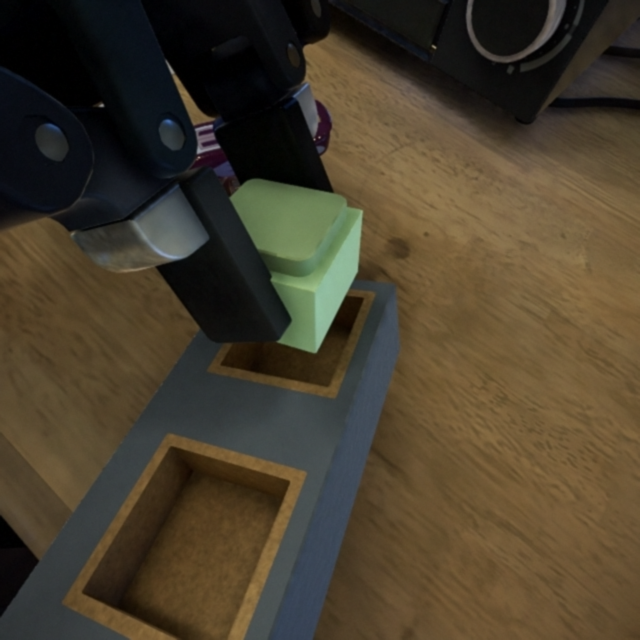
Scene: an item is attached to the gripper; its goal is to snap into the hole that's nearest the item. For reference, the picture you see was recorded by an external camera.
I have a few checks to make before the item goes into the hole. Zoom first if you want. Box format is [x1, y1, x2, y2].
[140, 130, 430, 420]
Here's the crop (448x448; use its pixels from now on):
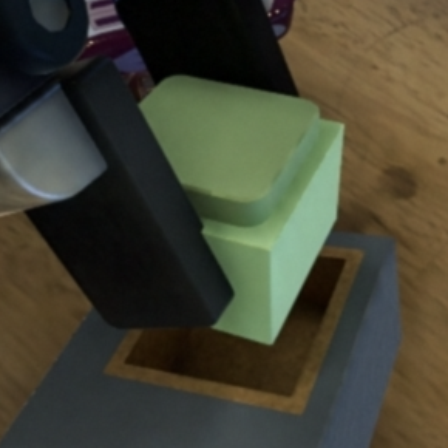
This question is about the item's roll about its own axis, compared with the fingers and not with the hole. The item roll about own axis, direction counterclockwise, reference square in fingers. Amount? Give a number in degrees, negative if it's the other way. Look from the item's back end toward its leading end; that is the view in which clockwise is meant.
1
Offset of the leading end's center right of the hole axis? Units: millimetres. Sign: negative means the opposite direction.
-0.2
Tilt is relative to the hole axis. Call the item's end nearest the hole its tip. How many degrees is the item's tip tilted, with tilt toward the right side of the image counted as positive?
-10°
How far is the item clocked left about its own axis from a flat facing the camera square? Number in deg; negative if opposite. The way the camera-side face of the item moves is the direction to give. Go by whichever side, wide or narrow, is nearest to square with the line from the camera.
28
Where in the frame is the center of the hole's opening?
(238, 309)
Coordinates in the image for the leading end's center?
(219, 252)
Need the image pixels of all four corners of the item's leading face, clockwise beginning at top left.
(178, 179), (336, 217), (271, 346), (87, 291)
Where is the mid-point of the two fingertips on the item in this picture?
(227, 242)
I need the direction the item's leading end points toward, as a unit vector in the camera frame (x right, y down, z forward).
[0.00, 0.70, 0.72]
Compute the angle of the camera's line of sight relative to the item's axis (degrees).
48
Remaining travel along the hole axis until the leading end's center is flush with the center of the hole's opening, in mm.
14.7 mm
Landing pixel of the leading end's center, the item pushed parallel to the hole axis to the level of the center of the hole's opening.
(238, 310)
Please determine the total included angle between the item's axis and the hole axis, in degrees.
10
